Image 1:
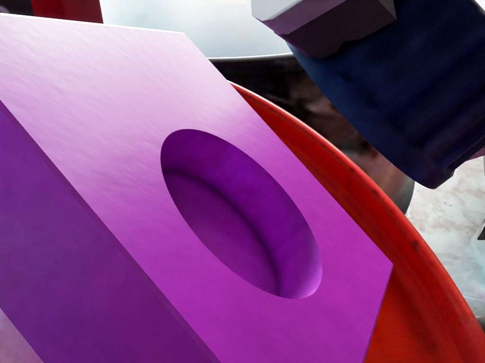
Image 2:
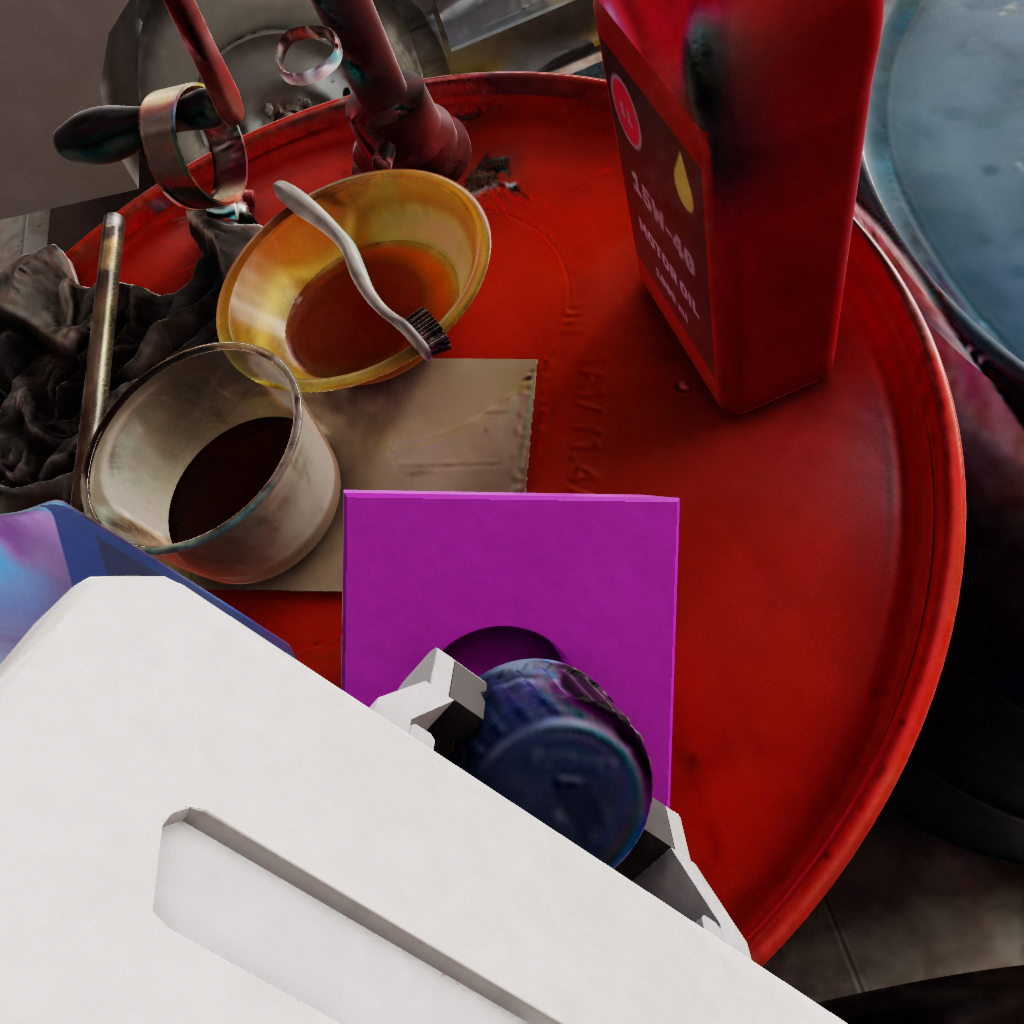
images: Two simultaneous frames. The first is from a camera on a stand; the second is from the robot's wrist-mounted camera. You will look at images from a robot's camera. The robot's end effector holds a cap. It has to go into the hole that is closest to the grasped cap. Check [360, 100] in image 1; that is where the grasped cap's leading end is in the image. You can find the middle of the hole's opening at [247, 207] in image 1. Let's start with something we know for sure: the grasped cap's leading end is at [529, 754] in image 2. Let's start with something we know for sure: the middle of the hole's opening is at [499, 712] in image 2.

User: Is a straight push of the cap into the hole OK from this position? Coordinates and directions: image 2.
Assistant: Yes. It's lined up and straight, so push it straight in.
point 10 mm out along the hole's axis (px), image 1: [275, 181]
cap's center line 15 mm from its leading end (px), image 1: [416, 49]
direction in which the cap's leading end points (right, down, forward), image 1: [-0.66, 0.62, 0.41]
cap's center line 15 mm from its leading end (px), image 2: [545, 777]
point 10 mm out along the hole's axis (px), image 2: [506, 722]
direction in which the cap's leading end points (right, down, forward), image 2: [-0.21, -0.07, 0.97]
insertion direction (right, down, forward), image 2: [-0.21, -0.05, 0.98]
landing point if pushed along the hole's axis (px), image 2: [500, 711]
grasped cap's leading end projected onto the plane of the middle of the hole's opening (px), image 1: [246, 205]
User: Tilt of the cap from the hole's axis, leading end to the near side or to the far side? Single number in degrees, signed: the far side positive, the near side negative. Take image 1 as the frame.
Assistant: 0
